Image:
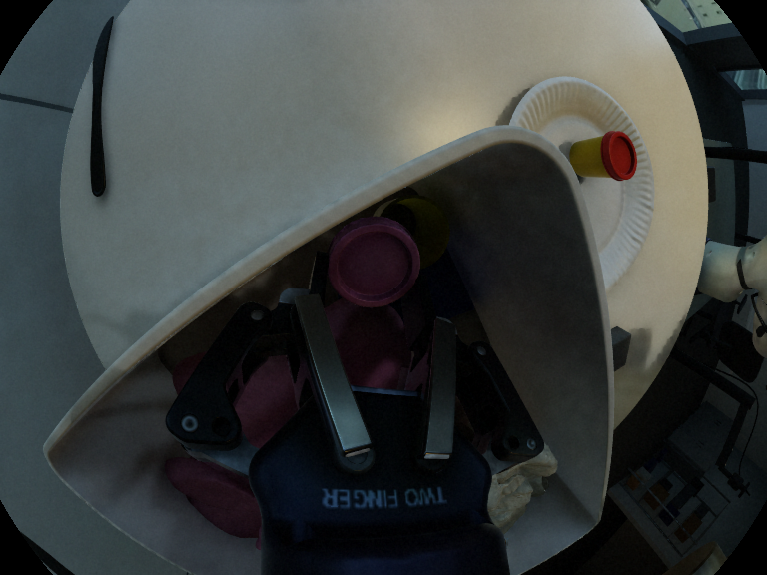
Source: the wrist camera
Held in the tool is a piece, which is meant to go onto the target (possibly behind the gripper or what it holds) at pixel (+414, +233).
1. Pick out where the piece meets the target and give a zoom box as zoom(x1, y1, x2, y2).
zoom(200, 70, 490, 360)
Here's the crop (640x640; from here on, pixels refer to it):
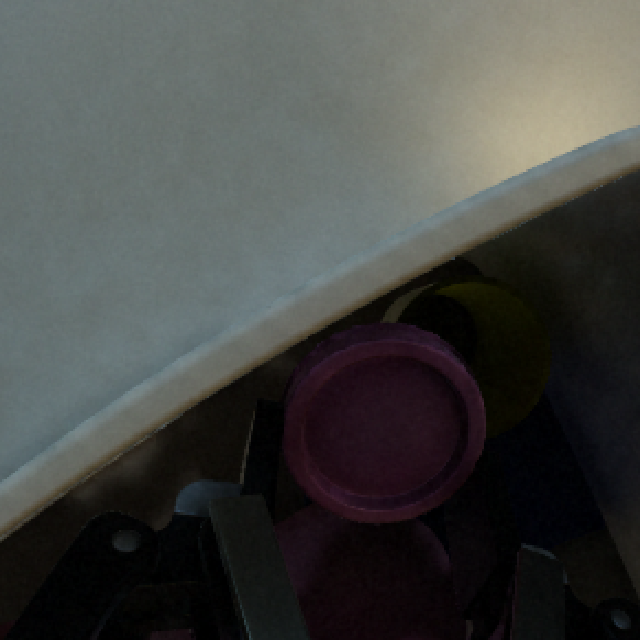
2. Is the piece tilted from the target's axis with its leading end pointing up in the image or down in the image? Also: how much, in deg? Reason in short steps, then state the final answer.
Leading end at (380, 420)
10 mm back along its center line: (386, 438)
If it were straight, that would be at (386, 430)
The difference has a component of 8.7 px down in the image
At about 4.31 px/mm, that's 8.7 / 4.31 = 2.0 mm
Its rear end leans asin(2.0 / 10) = 12° that way, so its leading end points up in the image
Answer: up, 12 degrees
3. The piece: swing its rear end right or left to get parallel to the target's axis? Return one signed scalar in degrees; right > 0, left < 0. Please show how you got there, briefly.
Leading end at (380, 420)
10 mm back along its center line: (386, 438)
If it were straight, that would be at (386, 430)
The difference has a component of 0.2 px right
At about 4.4 px/mm, that's 0.2 / 4.4 = 0.0 mm
Its rear end leans asin(0.0 / 10) = 0° that way
Answer: 0
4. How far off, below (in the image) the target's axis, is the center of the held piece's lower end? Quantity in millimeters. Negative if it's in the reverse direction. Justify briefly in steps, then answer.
Leading end at (380, 420), target at (471, 359)
Gap along the axis ≈ 14.9 mm
Pushed straight on, it lands at (373, 408)
Its miss has a component of 46.9 px down in the image
Scale that way ≈ 3.76 px/mm
Offset = 46.9 / 3.76 = 12.5 mm
Answer: 12.5
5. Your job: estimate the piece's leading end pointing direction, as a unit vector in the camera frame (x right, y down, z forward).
[-0.16, -0.48, 0.86]
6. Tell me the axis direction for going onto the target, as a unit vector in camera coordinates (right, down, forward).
[-0.16, -0.30, 0.94]
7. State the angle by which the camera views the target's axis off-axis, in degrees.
17 degrees
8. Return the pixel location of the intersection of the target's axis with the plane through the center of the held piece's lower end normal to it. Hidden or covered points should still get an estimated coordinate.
(487, 367)
